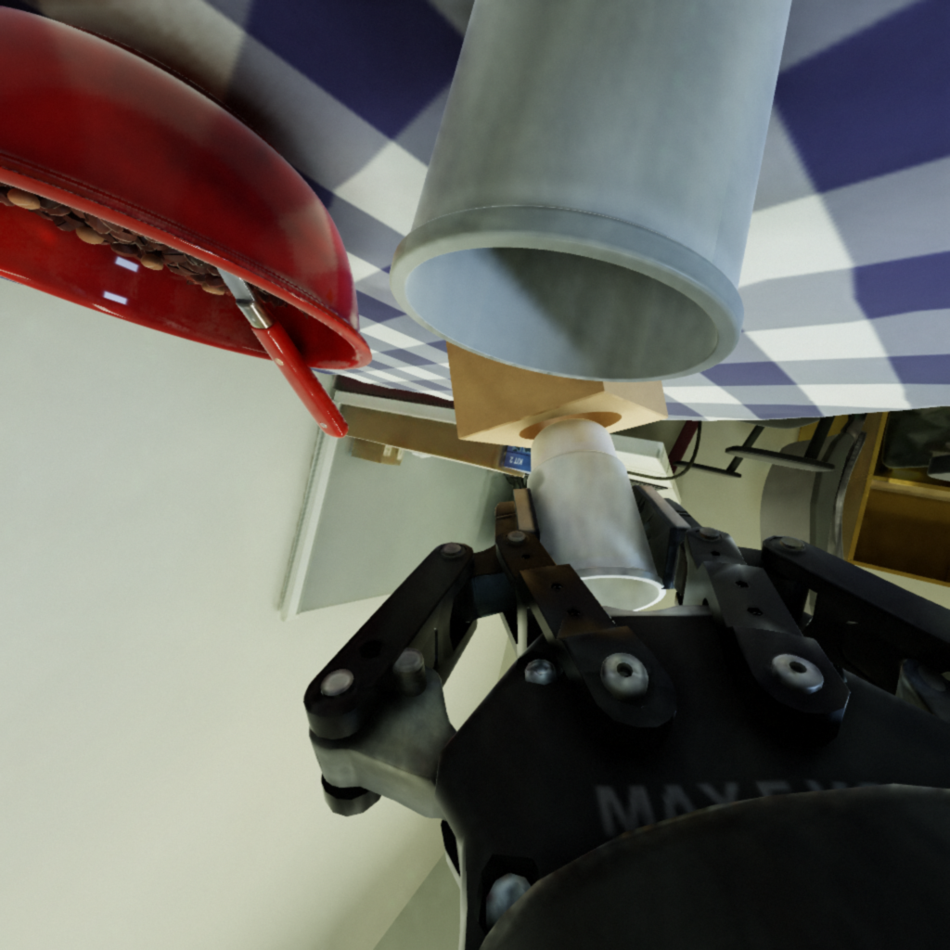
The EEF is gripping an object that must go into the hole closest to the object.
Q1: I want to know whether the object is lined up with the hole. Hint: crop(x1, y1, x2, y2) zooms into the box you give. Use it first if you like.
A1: crop(440, 360, 740, 660)
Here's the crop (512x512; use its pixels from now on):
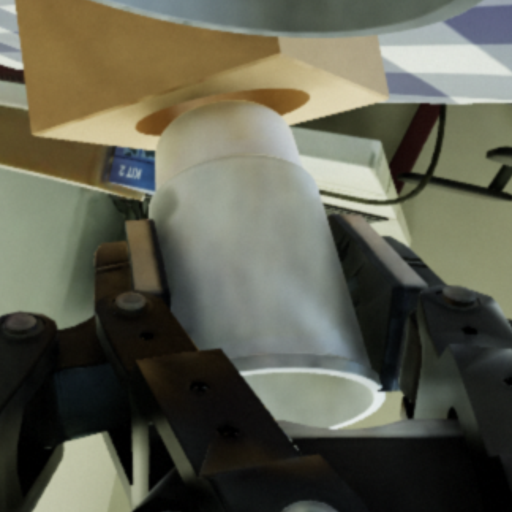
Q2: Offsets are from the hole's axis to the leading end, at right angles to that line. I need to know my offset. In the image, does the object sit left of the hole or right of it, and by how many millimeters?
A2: Left of it, 1 mm
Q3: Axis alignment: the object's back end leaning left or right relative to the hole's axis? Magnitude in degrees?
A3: 0 degrees
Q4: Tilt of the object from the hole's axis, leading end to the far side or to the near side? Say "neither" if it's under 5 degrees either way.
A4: far side
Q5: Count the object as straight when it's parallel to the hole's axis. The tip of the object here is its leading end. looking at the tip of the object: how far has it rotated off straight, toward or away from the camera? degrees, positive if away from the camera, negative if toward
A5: +27°
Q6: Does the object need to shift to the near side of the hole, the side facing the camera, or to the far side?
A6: far
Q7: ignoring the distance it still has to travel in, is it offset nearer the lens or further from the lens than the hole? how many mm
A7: nearer the lens, 6 mm
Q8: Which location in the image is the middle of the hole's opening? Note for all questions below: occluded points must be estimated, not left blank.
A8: [220, 114]
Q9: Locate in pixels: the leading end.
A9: [220, 135]
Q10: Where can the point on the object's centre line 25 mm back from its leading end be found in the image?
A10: [234, 220]
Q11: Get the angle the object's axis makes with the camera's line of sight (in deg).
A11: 52
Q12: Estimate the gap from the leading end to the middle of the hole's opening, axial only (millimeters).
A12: 6
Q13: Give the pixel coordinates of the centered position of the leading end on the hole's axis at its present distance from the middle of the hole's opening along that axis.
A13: [224, 138]
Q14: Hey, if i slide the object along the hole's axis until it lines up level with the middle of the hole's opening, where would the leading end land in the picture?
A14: [216, 110]
